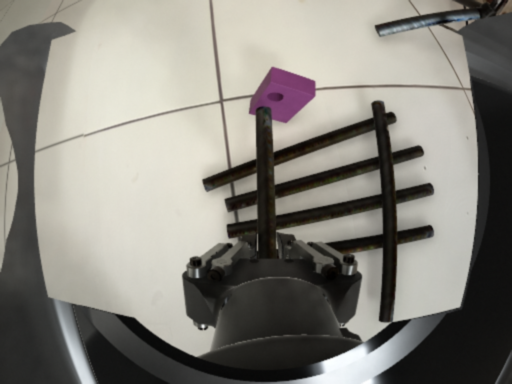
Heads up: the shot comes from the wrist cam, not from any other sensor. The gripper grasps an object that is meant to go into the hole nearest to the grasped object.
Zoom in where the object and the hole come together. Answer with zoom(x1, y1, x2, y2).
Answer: zoom(220, 70, 320, 170)
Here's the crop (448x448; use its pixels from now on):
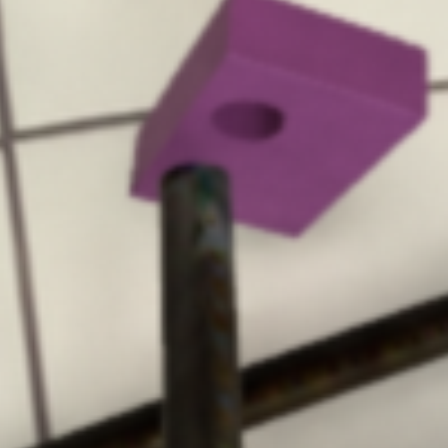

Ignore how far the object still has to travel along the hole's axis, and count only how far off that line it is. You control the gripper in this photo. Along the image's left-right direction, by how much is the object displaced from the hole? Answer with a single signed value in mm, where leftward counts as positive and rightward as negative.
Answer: +12 mm

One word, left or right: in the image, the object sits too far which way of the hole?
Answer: left

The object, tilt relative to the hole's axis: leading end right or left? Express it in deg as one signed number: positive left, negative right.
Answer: 6

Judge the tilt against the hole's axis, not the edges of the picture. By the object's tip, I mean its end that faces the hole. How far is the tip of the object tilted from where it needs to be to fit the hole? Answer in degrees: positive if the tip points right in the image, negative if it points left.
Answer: -6°

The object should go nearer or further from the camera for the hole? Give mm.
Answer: Nearer, 5 mm.

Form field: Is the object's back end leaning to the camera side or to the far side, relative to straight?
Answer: The back end leans 5° to the camera side.

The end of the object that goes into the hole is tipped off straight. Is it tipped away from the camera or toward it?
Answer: away
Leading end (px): (196, 183)
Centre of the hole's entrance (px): (249, 121)
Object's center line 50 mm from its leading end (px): (202, 363)
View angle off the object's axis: 56°
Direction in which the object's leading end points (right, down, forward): [-0.01, -0.96, 0.28]
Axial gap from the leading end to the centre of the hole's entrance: 17 mm
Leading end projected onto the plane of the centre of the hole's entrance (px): (201, 126)
